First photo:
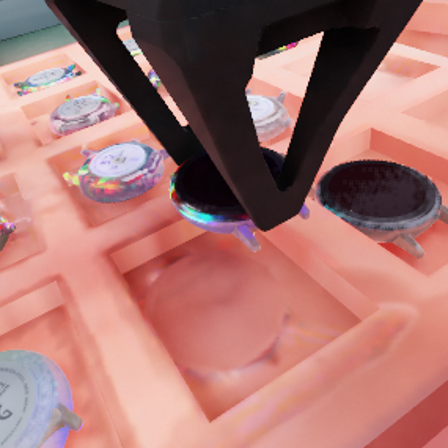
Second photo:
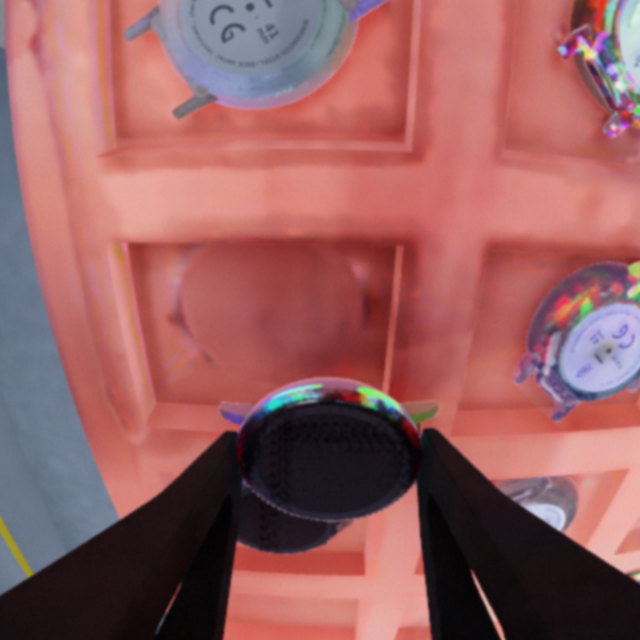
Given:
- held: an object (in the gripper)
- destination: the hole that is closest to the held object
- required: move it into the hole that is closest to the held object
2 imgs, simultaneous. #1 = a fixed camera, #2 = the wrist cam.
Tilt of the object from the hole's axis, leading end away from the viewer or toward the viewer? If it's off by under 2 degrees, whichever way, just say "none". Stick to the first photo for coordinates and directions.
none
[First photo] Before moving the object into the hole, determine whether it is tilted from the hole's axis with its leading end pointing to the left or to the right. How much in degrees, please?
0.7 degrees right
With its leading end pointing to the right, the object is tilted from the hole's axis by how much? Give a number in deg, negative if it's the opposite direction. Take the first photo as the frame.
0.7
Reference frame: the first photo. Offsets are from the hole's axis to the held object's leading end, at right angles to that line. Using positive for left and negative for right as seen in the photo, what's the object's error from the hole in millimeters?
-5.6 mm
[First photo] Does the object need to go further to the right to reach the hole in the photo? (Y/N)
N
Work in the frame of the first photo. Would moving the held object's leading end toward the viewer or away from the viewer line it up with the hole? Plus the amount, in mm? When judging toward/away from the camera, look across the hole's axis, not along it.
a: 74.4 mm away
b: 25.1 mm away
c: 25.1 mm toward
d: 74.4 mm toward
c
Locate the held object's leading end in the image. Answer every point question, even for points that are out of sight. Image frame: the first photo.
(233, 199)
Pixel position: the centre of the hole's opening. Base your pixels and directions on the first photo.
(227, 278)
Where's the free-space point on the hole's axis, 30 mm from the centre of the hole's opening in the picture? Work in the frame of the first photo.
(216, 205)
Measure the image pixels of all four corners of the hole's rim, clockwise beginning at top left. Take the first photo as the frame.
(109, 254), (237, 191), (381, 309), (210, 427)
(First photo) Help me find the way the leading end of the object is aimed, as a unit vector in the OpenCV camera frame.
[0.19, 0.83, 0.52]
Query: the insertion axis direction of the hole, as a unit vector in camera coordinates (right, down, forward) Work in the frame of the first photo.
[0.17, 0.84, 0.51]
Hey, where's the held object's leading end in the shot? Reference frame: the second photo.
(329, 436)
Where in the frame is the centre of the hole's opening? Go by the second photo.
(252, 349)
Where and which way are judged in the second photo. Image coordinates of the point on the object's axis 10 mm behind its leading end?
(328, 465)
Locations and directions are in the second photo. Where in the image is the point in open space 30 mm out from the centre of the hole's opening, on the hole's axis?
(228, 434)
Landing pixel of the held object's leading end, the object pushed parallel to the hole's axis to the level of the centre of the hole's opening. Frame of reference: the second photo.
(331, 407)
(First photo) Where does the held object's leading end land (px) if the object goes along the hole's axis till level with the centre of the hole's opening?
(236, 223)
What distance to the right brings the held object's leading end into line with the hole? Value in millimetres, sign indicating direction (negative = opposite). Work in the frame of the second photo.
-21.5
